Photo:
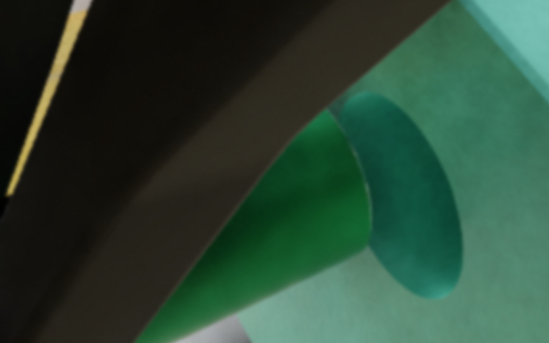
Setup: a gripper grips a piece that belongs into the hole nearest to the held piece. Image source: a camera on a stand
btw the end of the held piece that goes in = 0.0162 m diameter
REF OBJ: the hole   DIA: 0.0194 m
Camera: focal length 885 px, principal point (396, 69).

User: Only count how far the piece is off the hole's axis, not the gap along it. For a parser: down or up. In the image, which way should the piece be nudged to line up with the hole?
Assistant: down
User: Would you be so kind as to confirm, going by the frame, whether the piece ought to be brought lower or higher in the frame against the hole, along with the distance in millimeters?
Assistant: Lower, 4.3 mm
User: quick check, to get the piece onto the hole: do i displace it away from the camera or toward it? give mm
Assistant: toward the camera, 5.7 mm
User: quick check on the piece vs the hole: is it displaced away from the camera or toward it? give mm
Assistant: away from the camera, 5.7 mm
